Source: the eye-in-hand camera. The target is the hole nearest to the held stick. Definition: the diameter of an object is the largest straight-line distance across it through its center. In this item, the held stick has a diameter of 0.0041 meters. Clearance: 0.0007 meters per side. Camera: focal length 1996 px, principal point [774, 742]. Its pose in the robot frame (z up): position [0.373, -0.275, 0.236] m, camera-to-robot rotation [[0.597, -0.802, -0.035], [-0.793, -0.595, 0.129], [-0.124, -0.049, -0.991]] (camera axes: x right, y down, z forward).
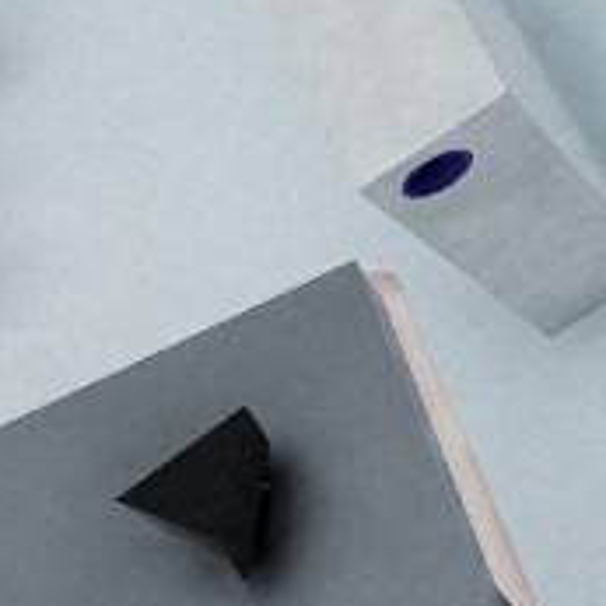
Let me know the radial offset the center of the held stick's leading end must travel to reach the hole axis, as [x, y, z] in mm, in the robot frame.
[8.4, -3.6, -0.2]
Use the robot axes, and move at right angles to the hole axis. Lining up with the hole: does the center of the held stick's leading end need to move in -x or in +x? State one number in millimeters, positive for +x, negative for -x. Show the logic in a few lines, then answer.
Move right ≈ 9.1 mm, along [0.91, -0.39, -0.12]
Move away from the camera ≈ -0.9 mm, along [-0.11, 0.05, -0.99]
x: 9.1 × 0.91 + -0.9 × -0.11 = 8.4 mm
Answer: 8.4
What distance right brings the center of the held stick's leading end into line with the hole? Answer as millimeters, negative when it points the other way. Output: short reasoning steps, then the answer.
Leading end at [372, 282], hole at [437, 174]
Gap along the axis ≈ 5.1 mm
Pushed straight in, it lands at [343, 230]
Its miss has a component of 109.2 px left
Scale that way ≈ 12.03 px/mm
Offset = 109.2 / 12.03 = 9.1 mm
Answer: 9.1
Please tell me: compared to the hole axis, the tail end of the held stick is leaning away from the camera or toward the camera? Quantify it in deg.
6° toward
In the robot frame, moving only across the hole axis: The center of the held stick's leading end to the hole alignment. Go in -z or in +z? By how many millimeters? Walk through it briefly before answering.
Move right ≈ 9.1 mm, along [0.91, -0.39, -0.12]
Move away from the camera ≈ -0.9 mm, along [-0.11, 0.05, -0.99]
z: 9.1 × -0.12 + -0.9 × -0.99 = -0.2 mm
Answer: 0.2 mm -z
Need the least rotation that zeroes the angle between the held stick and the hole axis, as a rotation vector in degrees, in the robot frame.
[6, -3, 5]
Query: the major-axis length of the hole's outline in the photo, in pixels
67
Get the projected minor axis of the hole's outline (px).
29
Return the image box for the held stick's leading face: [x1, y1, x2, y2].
[348, 267, 396, 297]
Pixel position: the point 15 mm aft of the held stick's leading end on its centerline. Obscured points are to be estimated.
[438, 437]
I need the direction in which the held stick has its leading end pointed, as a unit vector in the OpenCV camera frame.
[-0.40, -0.89, 0.21]
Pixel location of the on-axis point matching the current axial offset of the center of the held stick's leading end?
[466, 226]
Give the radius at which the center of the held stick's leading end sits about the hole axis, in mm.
9.1
